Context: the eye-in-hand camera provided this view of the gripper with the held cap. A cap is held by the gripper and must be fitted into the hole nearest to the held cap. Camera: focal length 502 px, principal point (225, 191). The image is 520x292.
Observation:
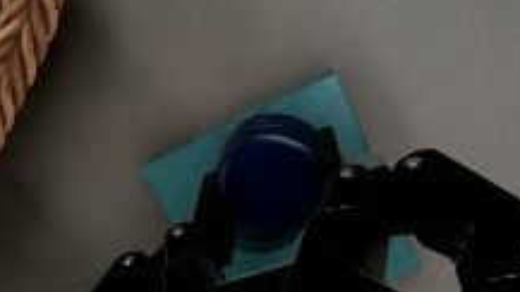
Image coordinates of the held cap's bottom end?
(274, 164)

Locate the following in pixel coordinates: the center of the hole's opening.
(257, 206)

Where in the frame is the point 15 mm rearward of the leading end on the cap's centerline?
(274, 183)

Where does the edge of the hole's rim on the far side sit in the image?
(254, 253)

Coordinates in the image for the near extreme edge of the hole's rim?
(261, 156)

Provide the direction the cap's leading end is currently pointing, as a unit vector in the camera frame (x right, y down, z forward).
[0.08, -0.53, 0.85]

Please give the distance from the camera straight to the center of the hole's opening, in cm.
22.3 cm

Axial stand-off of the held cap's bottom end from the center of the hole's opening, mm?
Unclear from this far: roughly 0 to 14 mm. A closer look would help.

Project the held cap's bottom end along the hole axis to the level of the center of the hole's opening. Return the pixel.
(274, 156)

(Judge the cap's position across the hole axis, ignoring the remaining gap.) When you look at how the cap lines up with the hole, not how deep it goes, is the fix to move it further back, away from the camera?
Yes

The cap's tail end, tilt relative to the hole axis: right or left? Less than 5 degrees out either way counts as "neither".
neither

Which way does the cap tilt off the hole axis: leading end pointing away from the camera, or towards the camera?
towards

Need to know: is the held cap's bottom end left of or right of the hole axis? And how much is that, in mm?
5.5 mm right
